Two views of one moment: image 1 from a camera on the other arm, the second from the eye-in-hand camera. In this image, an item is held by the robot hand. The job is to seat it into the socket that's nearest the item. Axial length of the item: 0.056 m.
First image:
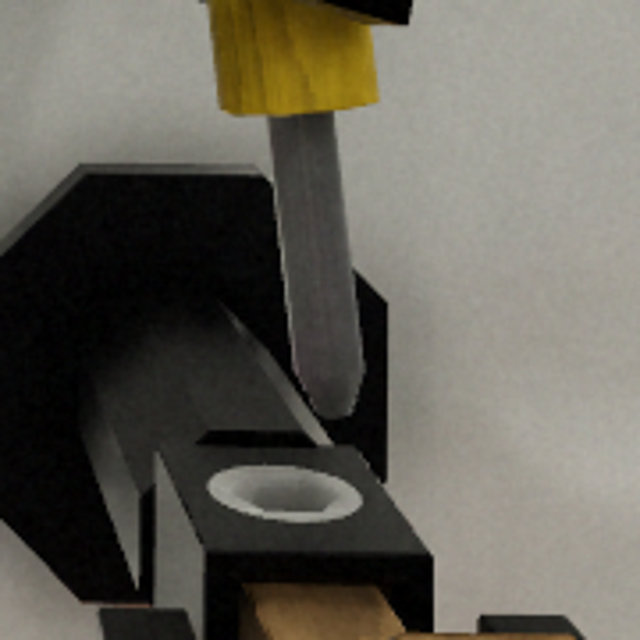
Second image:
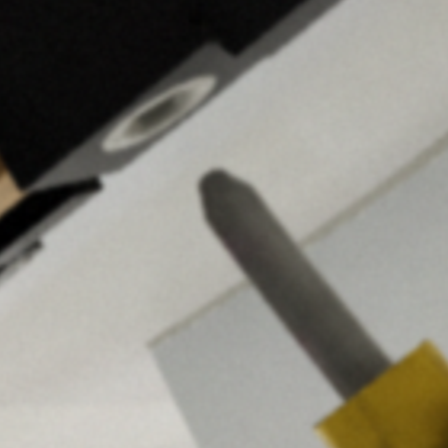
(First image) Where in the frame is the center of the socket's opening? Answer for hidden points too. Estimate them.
[284, 492]
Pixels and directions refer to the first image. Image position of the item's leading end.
[334, 415]
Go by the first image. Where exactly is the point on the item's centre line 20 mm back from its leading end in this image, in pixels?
[308, 196]
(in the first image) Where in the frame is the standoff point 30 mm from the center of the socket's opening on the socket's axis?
[287, 170]
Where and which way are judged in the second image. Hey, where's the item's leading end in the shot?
[208, 175]
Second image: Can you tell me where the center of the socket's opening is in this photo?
[159, 114]
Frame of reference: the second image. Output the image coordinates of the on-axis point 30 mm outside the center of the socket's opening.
[319, 354]
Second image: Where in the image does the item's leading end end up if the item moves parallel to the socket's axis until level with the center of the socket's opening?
[170, 117]
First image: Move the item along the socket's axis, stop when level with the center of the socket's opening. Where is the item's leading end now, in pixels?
[333, 498]
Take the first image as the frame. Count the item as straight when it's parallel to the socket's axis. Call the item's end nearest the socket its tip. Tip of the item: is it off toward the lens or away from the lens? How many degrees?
Toward the lens, 5°
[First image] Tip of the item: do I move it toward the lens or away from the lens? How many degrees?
Away from the lens, 5°
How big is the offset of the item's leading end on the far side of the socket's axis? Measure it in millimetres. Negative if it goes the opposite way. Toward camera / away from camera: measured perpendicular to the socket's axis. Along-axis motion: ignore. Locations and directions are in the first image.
0
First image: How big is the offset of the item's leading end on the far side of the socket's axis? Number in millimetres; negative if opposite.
0
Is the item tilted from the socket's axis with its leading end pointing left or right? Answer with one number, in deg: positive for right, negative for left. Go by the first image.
+7
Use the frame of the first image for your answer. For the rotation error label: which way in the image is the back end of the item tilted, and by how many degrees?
Left, 7°
